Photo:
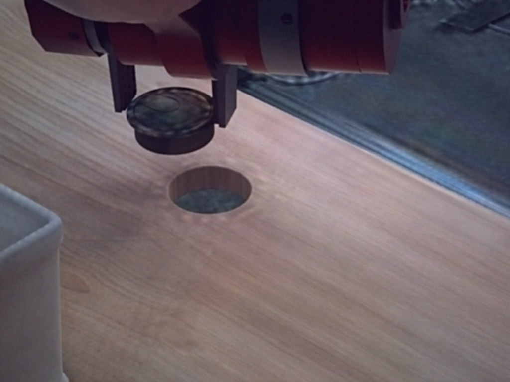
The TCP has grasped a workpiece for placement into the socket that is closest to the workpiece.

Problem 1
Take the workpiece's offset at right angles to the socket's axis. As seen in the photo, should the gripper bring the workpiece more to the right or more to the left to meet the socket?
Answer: It should bring it more to the right.
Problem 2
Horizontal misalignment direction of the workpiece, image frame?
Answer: left
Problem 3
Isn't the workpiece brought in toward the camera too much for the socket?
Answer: No
